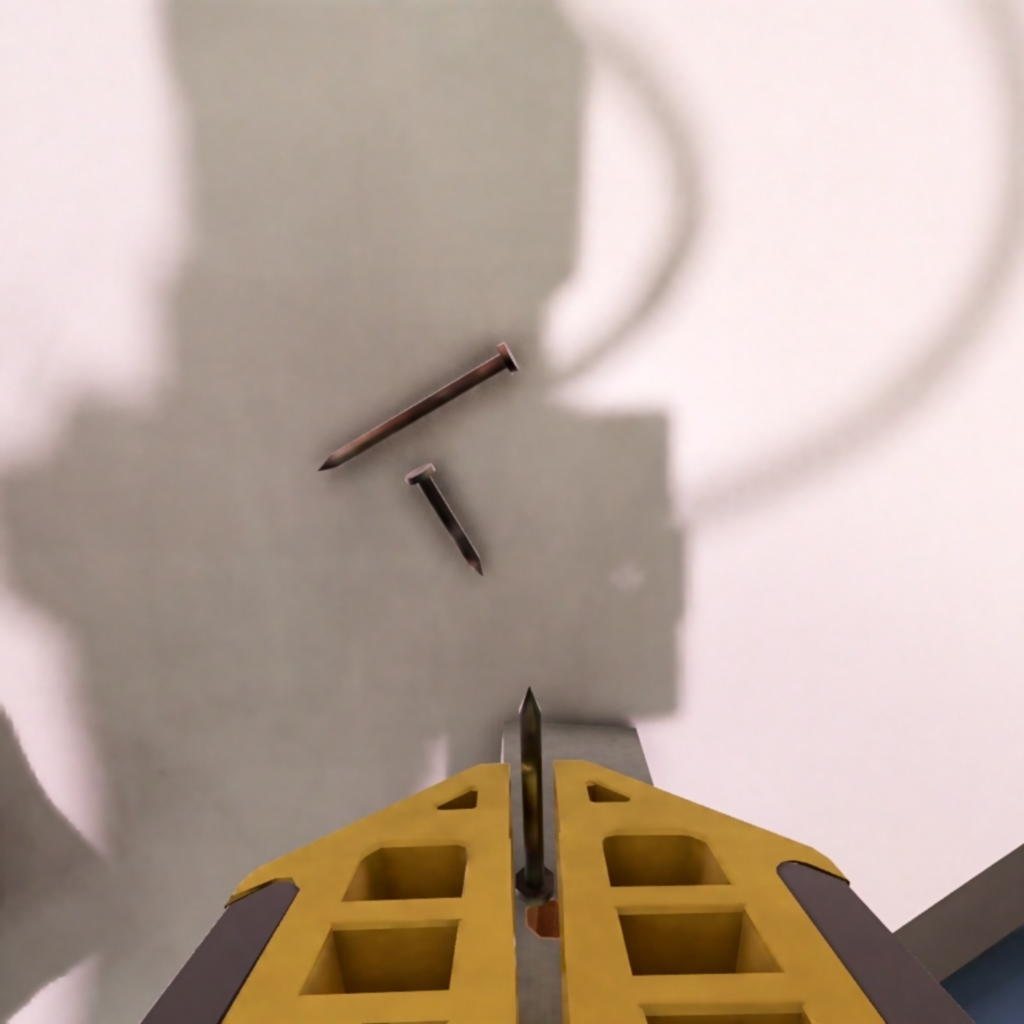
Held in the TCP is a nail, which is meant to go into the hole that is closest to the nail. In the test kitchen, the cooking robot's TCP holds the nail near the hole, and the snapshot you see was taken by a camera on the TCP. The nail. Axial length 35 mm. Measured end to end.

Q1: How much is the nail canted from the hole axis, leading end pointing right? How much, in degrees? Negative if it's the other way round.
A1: 5
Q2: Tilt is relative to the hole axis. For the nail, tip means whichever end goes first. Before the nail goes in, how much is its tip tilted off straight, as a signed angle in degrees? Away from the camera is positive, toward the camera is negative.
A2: +5°
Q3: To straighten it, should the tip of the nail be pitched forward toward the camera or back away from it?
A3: The tip should be pitched forward toward the camera.
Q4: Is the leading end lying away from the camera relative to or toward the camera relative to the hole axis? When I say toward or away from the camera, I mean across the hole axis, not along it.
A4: toward
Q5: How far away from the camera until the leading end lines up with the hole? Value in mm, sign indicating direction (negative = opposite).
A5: 2.0
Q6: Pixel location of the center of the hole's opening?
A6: [548, 918]
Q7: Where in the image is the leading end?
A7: [534, 888]
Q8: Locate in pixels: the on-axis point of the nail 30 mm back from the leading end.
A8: [530, 717]
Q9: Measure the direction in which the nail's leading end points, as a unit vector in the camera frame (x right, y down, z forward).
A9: [0.03, 0.94, 0.35]
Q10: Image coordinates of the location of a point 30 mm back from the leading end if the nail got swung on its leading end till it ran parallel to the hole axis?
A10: [550, 707]
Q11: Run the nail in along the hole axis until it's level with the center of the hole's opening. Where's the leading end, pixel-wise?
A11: [531, 927]
